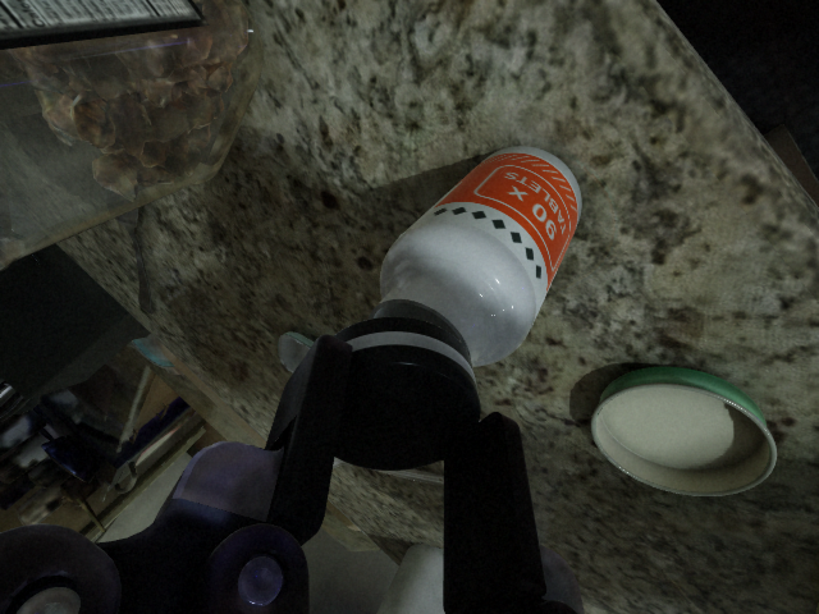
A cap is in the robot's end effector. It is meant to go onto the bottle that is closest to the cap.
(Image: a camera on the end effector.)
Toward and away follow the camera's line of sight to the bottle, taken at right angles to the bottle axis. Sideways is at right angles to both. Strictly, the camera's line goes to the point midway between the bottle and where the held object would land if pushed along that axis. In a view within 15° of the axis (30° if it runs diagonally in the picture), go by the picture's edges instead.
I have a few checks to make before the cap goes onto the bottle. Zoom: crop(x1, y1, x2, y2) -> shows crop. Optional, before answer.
crop(260, 200, 530, 470)
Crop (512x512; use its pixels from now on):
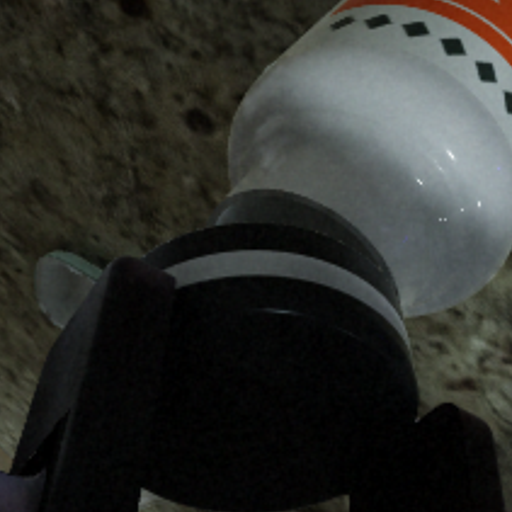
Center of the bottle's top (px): [297, 281]
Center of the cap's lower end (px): [253, 338]
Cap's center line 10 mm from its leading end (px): [253, 397]
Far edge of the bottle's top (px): [258, 333]
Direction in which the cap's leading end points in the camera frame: [-0.04, -0.60, 0.80]
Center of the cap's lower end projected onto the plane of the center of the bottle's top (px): [295, 280]
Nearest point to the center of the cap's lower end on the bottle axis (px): [254, 339]
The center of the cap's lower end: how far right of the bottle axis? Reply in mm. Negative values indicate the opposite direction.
-0.3
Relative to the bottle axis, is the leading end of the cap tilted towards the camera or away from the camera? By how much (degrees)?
Away, 15 degrees
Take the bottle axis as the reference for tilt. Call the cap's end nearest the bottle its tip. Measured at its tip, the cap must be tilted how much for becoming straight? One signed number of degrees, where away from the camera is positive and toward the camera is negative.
-15°
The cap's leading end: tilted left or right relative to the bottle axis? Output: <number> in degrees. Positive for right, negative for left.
-26
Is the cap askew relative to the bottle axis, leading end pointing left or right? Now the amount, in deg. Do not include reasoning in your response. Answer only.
Left, 26 degrees
